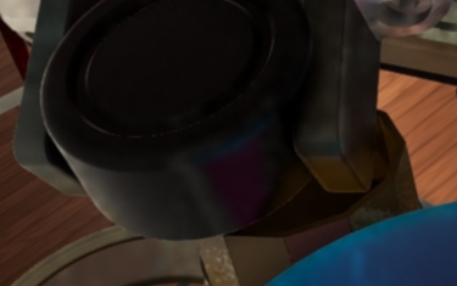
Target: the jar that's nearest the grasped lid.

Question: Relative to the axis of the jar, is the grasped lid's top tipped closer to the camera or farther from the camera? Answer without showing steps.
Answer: Closer
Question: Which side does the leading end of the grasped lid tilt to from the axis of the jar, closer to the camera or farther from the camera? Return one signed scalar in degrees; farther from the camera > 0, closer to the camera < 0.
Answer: 14
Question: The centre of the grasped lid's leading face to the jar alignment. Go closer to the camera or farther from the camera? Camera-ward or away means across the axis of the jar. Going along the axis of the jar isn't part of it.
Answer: Closer
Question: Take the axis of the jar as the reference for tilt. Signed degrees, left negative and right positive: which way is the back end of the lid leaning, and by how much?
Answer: -4°
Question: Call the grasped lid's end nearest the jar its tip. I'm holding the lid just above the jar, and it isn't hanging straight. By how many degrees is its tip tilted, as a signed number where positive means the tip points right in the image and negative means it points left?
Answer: 4°
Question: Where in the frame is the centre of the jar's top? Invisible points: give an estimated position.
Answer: (288, 160)
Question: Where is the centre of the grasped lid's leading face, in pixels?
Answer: (205, 132)
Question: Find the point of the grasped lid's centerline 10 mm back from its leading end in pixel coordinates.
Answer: (187, 92)
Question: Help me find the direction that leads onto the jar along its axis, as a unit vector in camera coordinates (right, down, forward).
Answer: [0.30, 0.83, 0.47]
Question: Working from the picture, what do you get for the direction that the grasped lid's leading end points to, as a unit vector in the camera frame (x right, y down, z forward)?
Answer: [0.33, 0.68, 0.66]
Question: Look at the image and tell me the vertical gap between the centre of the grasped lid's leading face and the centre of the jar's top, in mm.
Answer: 6.6
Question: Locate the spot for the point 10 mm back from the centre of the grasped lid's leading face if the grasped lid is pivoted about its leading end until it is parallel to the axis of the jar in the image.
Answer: (188, 82)
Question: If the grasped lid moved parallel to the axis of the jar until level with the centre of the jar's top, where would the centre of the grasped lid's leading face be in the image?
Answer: (216, 163)
